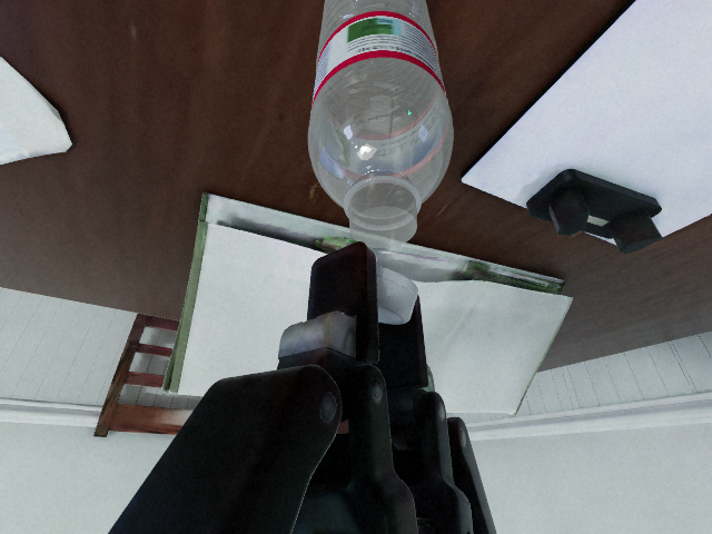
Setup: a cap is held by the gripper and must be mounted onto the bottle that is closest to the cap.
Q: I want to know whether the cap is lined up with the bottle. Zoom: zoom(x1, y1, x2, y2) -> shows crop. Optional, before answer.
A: zoom(260, 150, 440, 330)
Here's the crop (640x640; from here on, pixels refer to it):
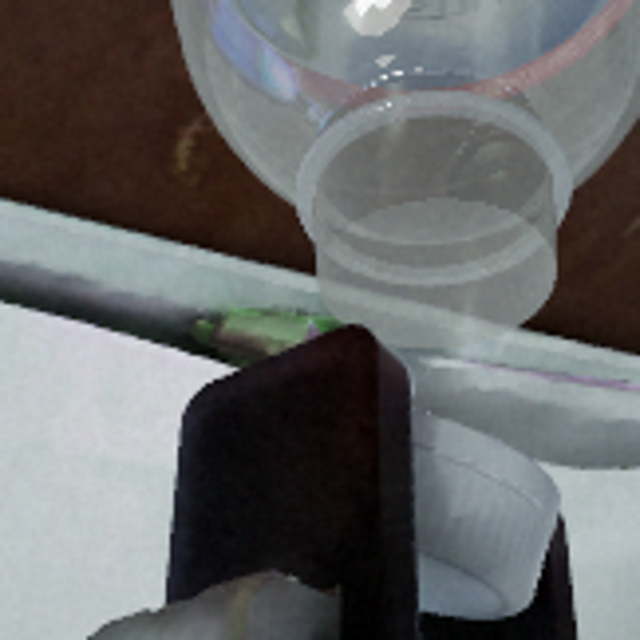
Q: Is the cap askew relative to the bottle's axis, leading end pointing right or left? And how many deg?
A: Right, 18 degrees
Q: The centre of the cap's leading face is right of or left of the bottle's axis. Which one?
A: Left
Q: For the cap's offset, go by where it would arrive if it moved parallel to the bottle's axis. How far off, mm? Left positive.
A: 2.3 mm
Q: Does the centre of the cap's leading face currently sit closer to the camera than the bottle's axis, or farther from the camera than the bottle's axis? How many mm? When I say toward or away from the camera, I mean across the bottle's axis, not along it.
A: Farther, 7.3 mm
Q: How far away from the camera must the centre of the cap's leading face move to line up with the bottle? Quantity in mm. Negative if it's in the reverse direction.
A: -7.3
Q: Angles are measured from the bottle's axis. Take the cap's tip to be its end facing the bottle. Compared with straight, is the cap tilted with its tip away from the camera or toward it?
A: It's tilted with its tip toward the camera.
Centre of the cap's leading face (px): (420, 463)
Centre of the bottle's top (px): (436, 280)
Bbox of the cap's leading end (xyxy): [284, 397, 562, 520]
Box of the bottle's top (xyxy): [315, 197, 557, 350]
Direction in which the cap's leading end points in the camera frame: [0.30, -0.89, 0.34]
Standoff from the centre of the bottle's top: 17.4 mm
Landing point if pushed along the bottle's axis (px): (416, 323)
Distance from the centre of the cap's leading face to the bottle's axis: 7.6 mm
